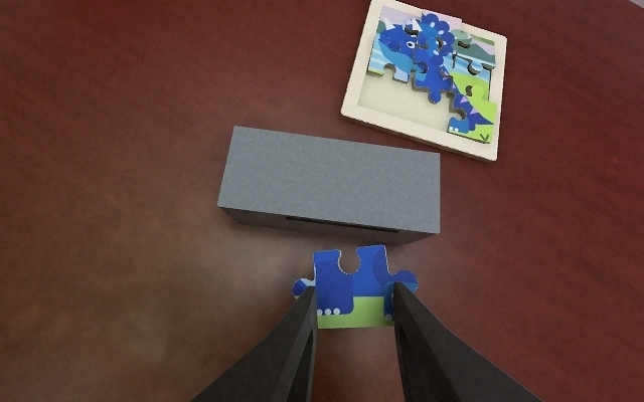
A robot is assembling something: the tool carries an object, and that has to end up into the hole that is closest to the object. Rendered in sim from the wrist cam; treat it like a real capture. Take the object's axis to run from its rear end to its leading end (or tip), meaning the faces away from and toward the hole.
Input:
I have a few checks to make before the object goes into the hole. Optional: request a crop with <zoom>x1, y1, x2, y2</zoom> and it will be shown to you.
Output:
<zoom>220, 90, 520, 390</zoom>
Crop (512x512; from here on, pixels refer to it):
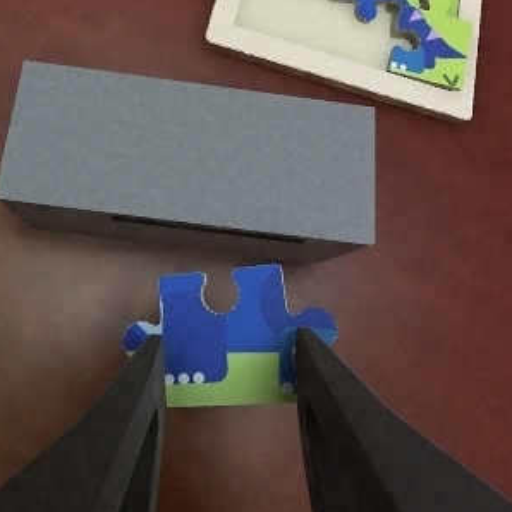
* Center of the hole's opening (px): (208, 230)
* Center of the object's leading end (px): (218, 270)
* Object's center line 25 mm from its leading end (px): (229, 383)
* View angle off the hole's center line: 78°
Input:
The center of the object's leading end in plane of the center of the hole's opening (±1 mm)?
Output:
No
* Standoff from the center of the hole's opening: 12.3 mm
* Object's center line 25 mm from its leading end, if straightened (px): (208, 382)
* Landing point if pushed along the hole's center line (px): (222, 220)
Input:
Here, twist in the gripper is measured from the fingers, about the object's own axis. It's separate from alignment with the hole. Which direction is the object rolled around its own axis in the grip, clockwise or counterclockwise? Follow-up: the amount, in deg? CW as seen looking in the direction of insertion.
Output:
Counterclockwise, 12°
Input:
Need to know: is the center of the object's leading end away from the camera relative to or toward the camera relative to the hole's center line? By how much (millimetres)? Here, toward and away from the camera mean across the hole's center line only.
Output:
Can't tell exactly from this view: somewhere between 20.0 mm toward and 10.0 mm toward. A closer look or another angle would help.
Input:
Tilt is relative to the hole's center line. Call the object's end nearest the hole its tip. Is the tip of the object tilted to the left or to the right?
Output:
The tip is tilted to the left.
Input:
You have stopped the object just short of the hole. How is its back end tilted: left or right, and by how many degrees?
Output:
Right, 10°
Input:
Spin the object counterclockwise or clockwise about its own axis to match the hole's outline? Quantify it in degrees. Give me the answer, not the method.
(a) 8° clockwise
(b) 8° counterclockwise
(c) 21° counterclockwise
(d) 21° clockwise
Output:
d
